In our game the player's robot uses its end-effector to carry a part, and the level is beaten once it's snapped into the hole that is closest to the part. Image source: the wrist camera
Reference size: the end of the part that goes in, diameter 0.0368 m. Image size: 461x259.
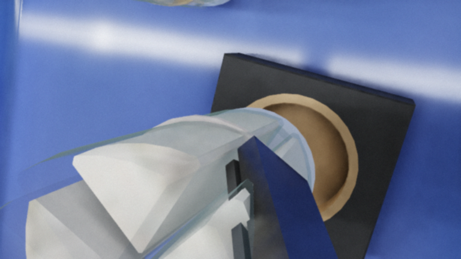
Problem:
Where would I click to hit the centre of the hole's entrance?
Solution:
(286, 162)
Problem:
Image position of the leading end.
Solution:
(252, 169)
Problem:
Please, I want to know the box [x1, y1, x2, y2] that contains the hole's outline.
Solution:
[229, 102, 348, 220]
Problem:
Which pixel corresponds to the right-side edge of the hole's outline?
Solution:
(348, 166)
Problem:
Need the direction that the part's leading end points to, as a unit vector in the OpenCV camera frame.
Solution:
[0.32, -0.16, 0.94]
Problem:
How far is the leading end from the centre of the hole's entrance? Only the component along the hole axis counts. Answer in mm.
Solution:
24.3 mm
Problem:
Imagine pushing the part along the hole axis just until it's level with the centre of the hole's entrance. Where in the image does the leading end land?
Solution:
(271, 152)
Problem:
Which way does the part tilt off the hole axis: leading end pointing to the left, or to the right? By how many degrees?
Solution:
right, 1 deg
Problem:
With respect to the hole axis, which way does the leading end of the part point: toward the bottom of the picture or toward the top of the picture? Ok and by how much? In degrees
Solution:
0 deg
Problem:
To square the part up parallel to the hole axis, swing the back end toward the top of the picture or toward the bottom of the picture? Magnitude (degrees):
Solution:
0 deg
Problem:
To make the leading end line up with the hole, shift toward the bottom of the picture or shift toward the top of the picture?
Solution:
down
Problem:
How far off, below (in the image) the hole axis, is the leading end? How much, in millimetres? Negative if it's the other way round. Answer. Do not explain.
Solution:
-3.1
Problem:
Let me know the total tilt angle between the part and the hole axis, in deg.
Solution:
1 deg
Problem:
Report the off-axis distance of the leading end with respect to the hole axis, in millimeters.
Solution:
6.2 mm
